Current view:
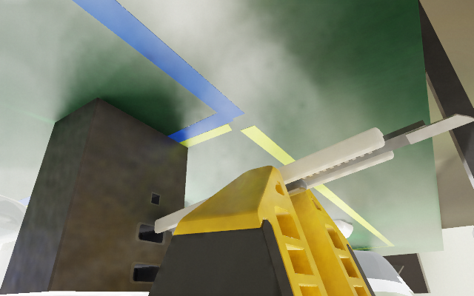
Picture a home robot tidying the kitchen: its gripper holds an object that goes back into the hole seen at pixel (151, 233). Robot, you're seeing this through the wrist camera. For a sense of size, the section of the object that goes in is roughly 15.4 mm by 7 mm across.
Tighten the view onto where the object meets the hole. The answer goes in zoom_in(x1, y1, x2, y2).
zoom_in(120, 170, 220, 270)
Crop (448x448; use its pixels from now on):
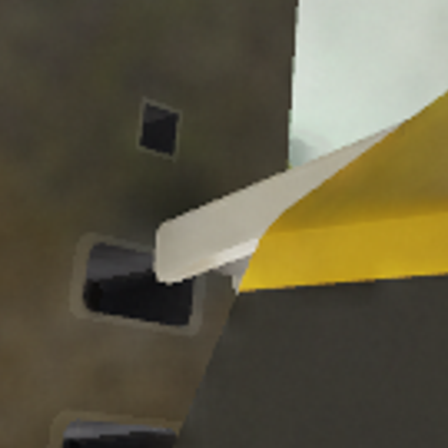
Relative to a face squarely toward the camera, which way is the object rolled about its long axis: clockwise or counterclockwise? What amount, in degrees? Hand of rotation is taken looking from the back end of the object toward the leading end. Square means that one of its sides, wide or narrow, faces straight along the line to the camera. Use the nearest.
Clockwise, 26 deg
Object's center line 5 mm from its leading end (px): (229, 253)
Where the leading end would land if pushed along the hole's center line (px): (190, 266)
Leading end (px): (202, 263)
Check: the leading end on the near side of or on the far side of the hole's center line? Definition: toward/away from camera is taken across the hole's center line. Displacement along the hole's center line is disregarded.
Far side
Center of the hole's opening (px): (141, 285)
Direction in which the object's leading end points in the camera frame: [-0.77, 0.39, 0.50]
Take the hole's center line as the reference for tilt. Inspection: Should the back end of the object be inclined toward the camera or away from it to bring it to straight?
The back end should be inclined 3° away from the camera.
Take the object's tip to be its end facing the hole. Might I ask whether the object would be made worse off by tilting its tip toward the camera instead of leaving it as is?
No
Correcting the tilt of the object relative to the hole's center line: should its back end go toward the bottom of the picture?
Yes
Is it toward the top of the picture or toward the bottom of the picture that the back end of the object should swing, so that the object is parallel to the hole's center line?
Down
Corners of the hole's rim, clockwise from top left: (90, 240), (195, 264), (189, 328), (81, 309)
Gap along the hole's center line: 2.1 mm
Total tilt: 8 deg
